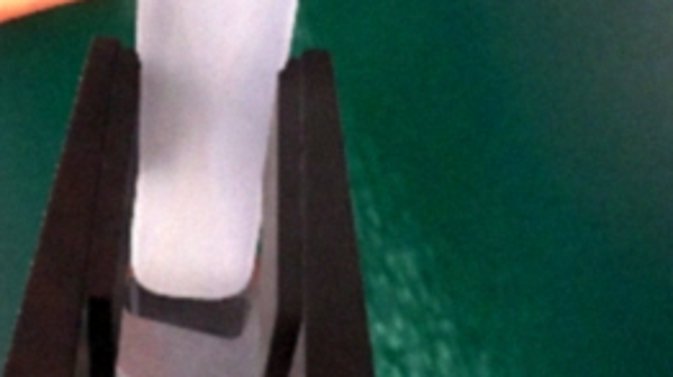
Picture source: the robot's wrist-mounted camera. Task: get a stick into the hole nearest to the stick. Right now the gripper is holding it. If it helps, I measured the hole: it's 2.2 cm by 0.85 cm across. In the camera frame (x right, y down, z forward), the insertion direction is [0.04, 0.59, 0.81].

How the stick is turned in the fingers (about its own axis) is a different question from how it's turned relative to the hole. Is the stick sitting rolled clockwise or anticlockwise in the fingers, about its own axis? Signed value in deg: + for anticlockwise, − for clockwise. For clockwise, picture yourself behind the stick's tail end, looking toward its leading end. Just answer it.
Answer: 1
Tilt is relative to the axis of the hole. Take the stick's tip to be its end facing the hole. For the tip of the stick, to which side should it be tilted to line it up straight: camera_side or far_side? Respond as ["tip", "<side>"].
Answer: ["tip", "far_side"]
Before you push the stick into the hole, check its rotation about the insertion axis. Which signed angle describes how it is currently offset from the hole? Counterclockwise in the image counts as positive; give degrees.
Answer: +11°
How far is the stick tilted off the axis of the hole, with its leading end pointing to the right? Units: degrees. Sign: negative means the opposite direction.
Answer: -1
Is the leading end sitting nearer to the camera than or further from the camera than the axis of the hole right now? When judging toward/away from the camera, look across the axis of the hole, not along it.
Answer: further
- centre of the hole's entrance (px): (185, 306)
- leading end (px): (189, 286)
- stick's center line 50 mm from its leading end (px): (209, 78)
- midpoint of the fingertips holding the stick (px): (205, 103)
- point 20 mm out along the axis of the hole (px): (189, 248)
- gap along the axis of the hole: 2 mm
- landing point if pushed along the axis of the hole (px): (189, 292)
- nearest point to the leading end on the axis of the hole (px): (186, 299)
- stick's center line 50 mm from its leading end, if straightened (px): (200, 112)
